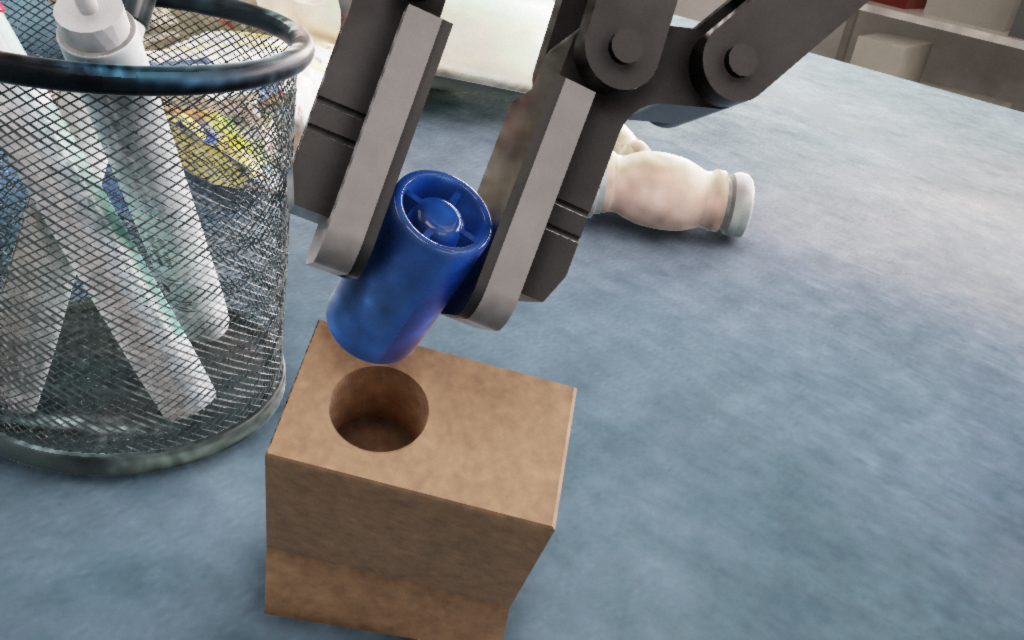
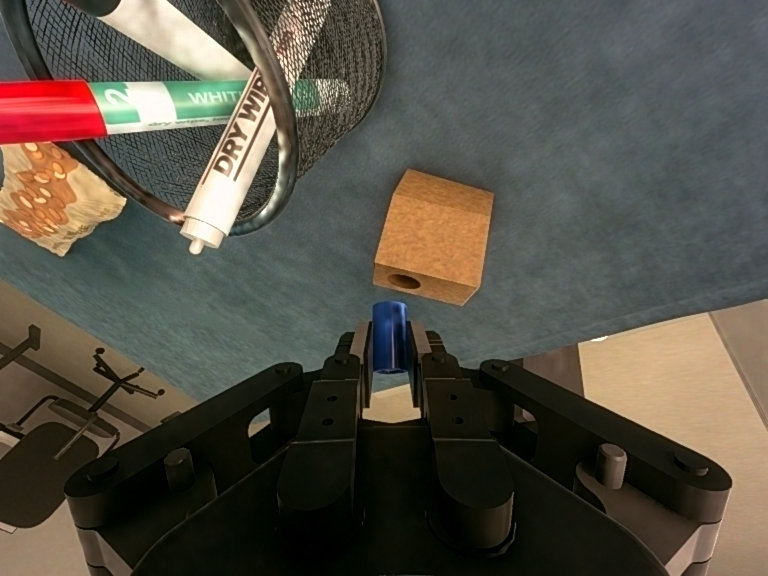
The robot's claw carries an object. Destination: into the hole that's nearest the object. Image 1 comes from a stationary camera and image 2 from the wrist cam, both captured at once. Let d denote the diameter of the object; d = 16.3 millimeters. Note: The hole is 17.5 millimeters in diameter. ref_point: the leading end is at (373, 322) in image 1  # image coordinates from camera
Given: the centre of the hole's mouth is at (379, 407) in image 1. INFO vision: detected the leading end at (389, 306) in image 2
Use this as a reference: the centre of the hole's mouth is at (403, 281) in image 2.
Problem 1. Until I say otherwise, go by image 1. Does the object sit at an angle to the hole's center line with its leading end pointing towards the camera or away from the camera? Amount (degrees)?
1° away
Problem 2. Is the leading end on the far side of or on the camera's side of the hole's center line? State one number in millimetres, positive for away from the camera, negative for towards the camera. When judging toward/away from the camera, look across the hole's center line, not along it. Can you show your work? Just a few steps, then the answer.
Image 1: leading end at (373, 322), hole at (379, 407)
Image 2: leading end at (389, 306), hole at (403, 281)
Let g be the gap along the axis, d the offset away from image 1's camera, and s the offset to the right in image 1
s ≈ -3.3 mm
In image 1 it looks 13.7 mm out along the axis: 0.52 g + 0.86 d + 0.02 s = 13.7
In image 2 it looks 12.9 mm out along the axis: 0.93 g - 0.37 d - 0.04 s = 12.9
Solving: g = 16.2 mm, d = 6.2 mm
Final answer: 6.2
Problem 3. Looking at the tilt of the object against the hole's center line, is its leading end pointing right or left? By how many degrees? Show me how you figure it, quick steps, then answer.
Leading end at (373, 322)
30 mm back along its center line: (444, 211)
If it were straight, that would be at (391, 196)
The difference has a component of 54.7 px right
At about 7.18 px/mm, that's 54.7 / 7.18 = 7.6 mm
Its tail end leans asin(7.6 / 30) = 15° that way, so its leading end points left
Final answer: 15° left
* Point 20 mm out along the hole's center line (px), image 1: (390, 342)
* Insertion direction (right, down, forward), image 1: [-0.20, 0.59, 0.78]
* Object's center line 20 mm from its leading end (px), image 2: (390, 348)
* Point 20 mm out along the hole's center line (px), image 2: (394, 319)
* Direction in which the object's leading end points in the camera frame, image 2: [-0.02, -0.93, 0.36]
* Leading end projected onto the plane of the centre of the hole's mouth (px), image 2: (396, 275)
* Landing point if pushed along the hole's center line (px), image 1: (365, 375)
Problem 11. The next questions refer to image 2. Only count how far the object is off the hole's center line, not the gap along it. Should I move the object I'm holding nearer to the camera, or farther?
I should move it farther.
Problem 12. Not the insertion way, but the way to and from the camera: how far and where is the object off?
5.8 mm too close to the camera
